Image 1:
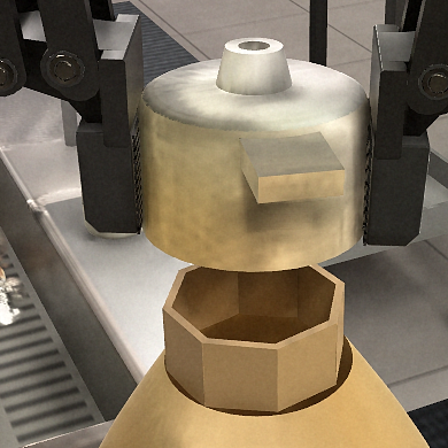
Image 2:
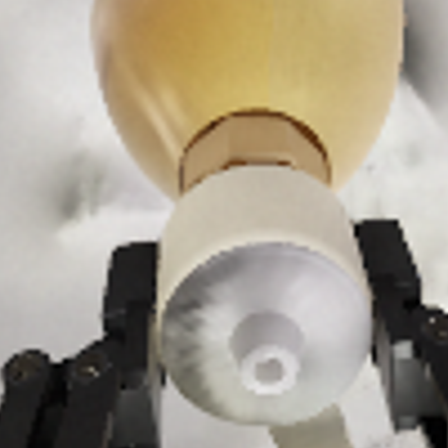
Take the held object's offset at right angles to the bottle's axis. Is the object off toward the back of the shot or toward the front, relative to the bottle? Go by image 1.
Toward the back

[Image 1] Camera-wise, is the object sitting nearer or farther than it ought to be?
farther

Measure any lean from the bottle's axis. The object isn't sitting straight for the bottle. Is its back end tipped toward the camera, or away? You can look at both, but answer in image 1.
Away

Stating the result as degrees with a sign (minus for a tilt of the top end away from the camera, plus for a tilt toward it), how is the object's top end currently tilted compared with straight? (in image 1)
-5°

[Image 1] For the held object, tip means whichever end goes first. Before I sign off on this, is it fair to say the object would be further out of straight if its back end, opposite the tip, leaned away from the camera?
Yes
